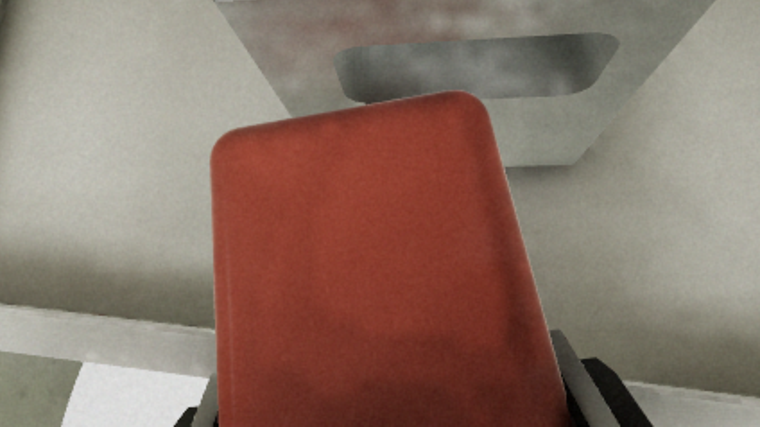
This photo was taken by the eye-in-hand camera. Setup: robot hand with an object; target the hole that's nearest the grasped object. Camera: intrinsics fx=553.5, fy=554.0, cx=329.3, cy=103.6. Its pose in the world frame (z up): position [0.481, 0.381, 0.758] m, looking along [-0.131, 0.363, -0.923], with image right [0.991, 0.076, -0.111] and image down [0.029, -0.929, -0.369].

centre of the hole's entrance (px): (467, 73)
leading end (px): (347, 126)
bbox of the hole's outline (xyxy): [327, 30, 630, 104]
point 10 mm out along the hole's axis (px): (469, 110)
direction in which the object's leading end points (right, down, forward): [-0.12, -0.90, 0.43]
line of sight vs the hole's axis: 65.6°
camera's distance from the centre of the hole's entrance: 14.5 cm
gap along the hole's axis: 14.0 mm
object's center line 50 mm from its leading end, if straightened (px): (345, 344)
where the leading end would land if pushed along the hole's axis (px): (348, 75)

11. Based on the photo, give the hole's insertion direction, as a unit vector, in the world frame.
[-0.05, 1.00, 0.00]

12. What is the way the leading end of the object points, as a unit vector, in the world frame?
[-0.20, 0.98, -0.05]

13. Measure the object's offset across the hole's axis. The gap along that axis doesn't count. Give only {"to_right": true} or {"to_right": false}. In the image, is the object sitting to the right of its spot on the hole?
{"to_right": false}

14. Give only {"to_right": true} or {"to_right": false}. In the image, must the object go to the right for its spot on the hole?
{"to_right": true}

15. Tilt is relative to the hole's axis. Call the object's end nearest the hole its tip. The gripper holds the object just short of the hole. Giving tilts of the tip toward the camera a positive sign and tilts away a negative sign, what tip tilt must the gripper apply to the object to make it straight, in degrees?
+2.6°

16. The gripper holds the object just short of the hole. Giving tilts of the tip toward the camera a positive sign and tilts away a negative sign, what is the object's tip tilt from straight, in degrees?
-2.6°

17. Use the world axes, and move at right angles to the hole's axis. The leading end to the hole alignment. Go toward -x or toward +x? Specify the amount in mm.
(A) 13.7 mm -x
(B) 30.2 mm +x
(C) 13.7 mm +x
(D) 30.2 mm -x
B

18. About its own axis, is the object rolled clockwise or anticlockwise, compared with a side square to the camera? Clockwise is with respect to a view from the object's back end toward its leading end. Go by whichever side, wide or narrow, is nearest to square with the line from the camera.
anticlockwise
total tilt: 9.2°
